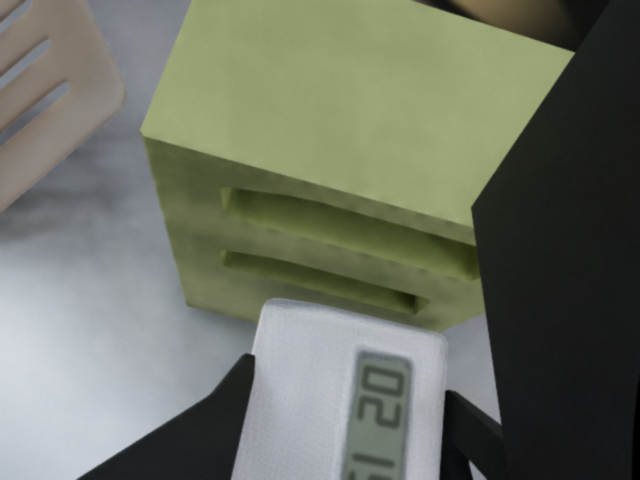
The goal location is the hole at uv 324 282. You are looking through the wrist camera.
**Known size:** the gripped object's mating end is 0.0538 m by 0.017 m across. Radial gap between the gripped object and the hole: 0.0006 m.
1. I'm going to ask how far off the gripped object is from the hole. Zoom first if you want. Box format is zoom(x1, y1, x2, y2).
zoom(80, 100, 460, 480)
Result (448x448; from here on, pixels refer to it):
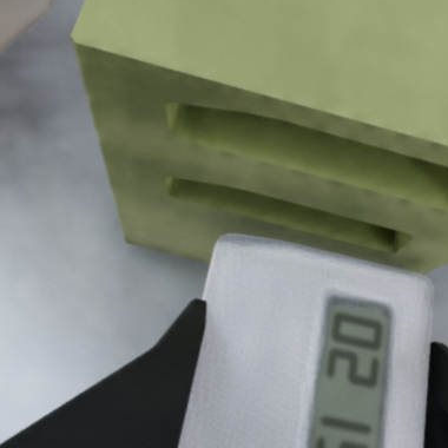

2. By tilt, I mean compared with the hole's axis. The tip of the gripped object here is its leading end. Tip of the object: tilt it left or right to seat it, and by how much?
Right by 2°

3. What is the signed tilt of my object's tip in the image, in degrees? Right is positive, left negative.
-2°

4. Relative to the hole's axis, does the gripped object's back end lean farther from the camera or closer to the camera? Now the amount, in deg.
4° closer

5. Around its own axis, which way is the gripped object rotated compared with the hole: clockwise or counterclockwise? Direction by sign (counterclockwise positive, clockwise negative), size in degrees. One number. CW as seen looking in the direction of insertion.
0

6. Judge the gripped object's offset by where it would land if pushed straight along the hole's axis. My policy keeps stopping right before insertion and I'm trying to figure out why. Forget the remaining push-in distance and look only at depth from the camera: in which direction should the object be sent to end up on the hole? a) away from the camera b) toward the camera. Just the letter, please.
b

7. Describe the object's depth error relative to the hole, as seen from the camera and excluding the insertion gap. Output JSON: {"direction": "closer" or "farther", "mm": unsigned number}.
{"direction": "farther", "mm": 18.3}

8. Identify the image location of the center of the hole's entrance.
(288, 215)

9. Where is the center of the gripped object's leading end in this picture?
(325, 259)

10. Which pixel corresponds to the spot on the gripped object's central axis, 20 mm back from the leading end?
(312, 342)

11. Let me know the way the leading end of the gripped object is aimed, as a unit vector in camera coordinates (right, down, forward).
[0.17, -0.88, 0.43]

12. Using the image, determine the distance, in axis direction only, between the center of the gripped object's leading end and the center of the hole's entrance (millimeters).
3.5

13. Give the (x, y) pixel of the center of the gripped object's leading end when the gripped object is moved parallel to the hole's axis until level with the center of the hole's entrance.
(327, 245)

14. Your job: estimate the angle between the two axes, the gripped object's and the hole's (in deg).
5
